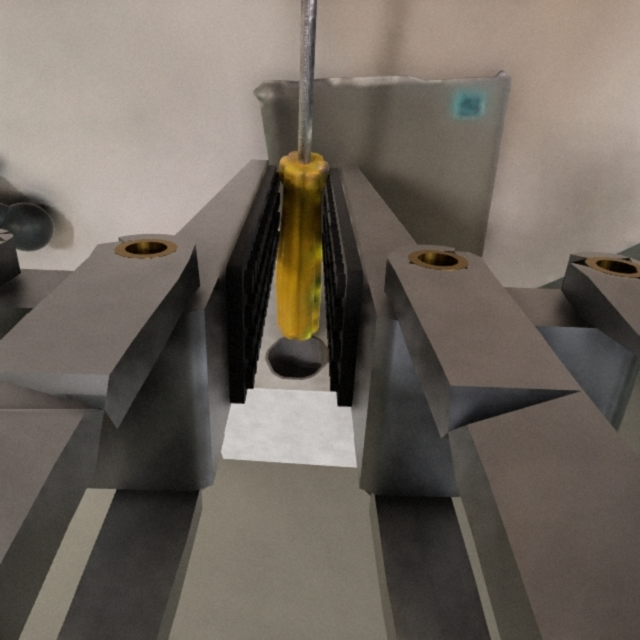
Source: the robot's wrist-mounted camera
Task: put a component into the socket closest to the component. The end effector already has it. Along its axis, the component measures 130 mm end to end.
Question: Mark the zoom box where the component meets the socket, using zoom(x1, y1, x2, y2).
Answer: zoom(150, 140, 430, 420)
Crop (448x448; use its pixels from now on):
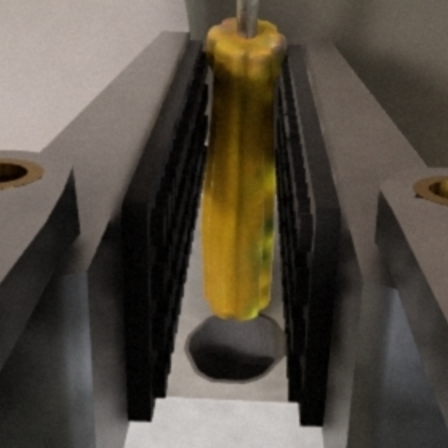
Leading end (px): (236,302)
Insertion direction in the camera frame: [0.07, 0.73, 0.68]
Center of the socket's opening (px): (236,344)
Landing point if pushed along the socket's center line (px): (238,311)
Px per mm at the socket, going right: 5.3
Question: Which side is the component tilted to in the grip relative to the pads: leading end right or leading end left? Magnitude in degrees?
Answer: 0°
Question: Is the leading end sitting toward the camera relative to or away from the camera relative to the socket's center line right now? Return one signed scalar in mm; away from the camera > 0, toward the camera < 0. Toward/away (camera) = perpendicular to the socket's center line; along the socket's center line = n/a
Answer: 8.6
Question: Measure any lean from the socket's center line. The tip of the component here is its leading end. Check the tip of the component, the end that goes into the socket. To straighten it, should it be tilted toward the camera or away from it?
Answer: Toward the camera
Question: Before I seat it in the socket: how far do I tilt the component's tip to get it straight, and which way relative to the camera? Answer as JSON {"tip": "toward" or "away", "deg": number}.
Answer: {"tip": "toward", "deg": 4}
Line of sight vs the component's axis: 43°
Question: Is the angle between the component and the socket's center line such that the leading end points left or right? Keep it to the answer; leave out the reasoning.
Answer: Left
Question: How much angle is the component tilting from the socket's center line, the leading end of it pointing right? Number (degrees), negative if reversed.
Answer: -6
